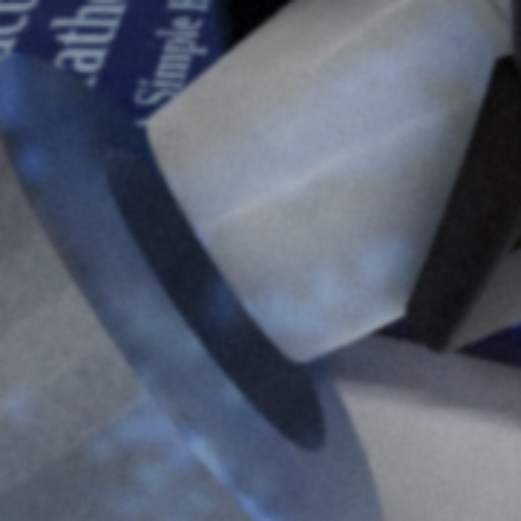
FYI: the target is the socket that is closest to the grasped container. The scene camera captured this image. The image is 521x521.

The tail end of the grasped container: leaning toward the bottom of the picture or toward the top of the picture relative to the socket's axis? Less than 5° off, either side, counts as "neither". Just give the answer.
neither
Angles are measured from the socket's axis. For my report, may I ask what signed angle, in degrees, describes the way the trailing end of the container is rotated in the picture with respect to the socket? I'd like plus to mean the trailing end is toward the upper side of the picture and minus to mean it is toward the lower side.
-4°
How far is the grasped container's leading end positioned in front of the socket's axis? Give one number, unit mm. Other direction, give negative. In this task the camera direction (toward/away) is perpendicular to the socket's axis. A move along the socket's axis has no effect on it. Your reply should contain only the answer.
-2.6
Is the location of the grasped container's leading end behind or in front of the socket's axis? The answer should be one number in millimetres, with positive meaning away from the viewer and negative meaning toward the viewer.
2.6
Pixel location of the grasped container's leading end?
[228, 239]
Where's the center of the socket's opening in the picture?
[226, 292]
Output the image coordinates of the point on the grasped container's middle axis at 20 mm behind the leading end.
[356, 157]
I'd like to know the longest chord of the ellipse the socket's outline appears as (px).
366 px
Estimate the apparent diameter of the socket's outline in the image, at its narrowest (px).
81 px
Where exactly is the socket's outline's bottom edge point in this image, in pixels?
[327, 440]
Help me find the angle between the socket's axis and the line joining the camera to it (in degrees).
78°
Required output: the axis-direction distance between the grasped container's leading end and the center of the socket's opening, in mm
3.9 mm
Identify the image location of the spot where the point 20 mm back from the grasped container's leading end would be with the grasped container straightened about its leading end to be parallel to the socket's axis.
[350, 147]
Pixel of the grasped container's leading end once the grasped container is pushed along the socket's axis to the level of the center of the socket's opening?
[205, 256]
